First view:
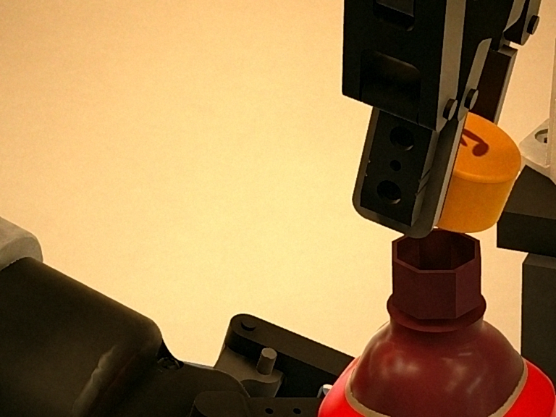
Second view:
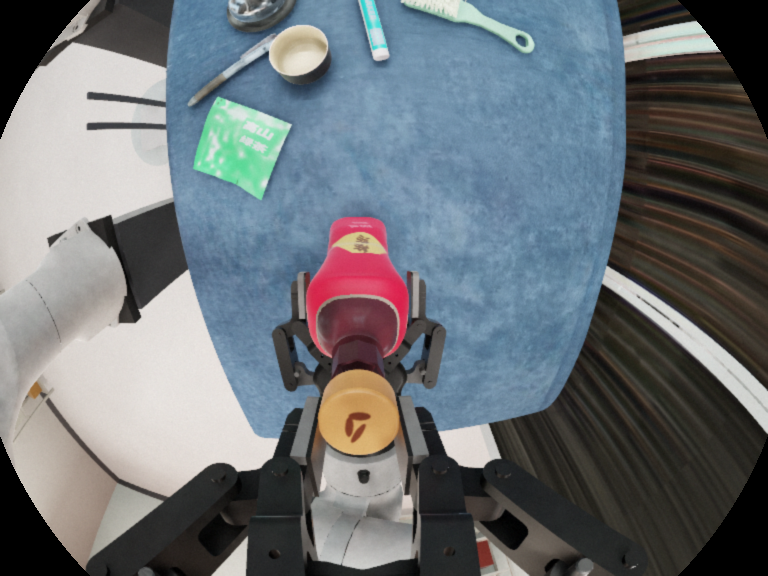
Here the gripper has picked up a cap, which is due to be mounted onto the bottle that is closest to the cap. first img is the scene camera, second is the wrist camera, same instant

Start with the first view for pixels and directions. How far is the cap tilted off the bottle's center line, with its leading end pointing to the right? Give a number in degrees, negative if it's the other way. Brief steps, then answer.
Leading end at [444, 195]
10 mm back along its center line: [457, 165]
If it were straight, that would be at [444, 161]
The difference has a component of 13.1 px to the right
At about 3.93 px/mm, that's 13.1 / 3.93 = 3.3 mm
Its tail end leans asin(3.3 / 10) = 19° that way, so its leading end points to the left
Answer: -19
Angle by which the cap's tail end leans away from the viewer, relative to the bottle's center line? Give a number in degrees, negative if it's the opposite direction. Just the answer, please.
-6
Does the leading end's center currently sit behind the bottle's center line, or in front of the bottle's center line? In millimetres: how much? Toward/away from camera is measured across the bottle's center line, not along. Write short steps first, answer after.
The first view: leading end at [444, 195], bottle at [436, 249]
The second view: leading end at [359, 402], bottle at [358, 378]
Let g be the gap along the axis, d the offset away from the first view's camera, and s the offset to the right in the first view
s ≈ 2.2 mm
In the first view it looks 14.0 mm out along the axis: 0.86 g + 0.51 d = 14.0
In the second view it looks 0.3 mm across the axis (right is positive): -0.93 d - 0.37 s = 0.3
Solving: g = 17.0 mm, d = -1.2 mm
Answer: In front, 1.2 mm
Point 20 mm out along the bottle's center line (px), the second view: [358, 411]
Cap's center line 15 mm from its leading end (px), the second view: [358, 421]
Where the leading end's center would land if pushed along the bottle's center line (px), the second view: [358, 374]
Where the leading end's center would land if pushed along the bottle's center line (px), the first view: [444, 252]
